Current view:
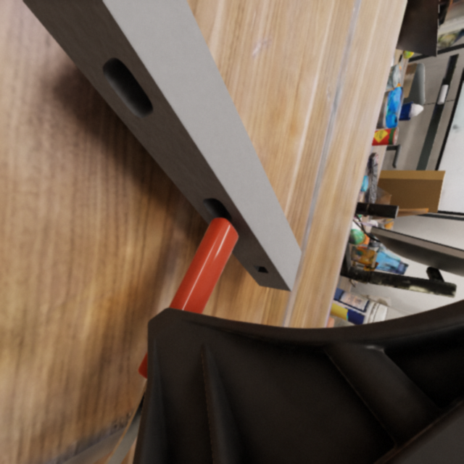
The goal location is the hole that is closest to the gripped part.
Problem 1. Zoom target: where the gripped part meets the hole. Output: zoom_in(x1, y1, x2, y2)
zoom_in(180, 180, 330, 330)
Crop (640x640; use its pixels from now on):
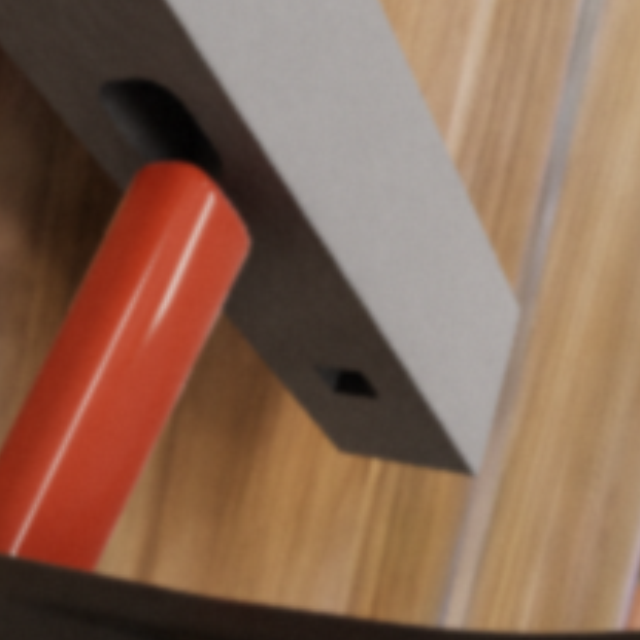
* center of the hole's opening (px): [161, 132]
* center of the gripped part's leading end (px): [202, 194]
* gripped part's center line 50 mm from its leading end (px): [43, 513]
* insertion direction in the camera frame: [0.37, -0.79, 0.49]
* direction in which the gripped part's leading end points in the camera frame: [0.37, -0.79, 0.49]
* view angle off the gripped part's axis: 59.6 deg
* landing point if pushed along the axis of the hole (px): [212, 173]
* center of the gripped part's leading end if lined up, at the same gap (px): [150, 153]
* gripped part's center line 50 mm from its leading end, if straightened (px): [45, 514]
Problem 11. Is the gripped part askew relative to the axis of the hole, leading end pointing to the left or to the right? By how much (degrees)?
right, 0.3 deg
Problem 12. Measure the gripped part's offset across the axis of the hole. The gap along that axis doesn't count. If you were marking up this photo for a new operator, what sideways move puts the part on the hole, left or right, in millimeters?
Left, 9.4 mm
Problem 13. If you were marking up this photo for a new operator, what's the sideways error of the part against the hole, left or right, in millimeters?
Right, 9.4 mm
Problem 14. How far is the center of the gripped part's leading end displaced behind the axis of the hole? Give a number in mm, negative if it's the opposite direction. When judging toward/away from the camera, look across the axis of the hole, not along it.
+3.7
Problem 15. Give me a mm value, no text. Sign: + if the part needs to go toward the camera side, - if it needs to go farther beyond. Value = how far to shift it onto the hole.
3.7
